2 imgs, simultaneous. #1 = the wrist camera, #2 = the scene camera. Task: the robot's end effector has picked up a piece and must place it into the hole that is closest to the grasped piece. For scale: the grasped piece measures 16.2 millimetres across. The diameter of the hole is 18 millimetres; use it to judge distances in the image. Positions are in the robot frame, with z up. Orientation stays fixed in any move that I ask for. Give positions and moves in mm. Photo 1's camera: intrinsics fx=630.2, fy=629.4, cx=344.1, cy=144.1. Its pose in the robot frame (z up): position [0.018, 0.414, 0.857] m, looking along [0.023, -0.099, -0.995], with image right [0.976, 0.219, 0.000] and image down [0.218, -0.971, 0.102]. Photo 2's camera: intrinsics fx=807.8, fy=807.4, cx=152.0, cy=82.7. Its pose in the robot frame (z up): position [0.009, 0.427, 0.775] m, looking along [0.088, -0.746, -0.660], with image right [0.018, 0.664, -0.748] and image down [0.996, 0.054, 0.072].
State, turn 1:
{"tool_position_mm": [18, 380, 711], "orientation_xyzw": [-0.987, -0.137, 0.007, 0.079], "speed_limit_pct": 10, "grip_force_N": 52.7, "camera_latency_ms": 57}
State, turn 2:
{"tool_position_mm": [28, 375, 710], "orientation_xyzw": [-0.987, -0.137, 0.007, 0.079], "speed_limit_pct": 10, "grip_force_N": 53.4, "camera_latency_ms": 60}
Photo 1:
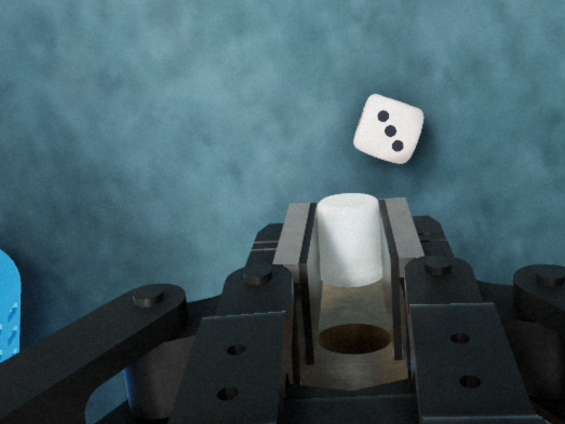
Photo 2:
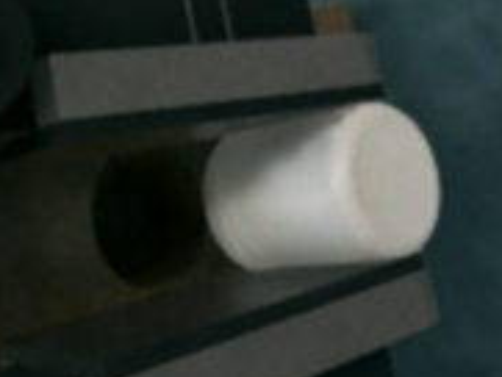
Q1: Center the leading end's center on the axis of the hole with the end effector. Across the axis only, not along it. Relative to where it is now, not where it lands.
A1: [0, 0, 4]
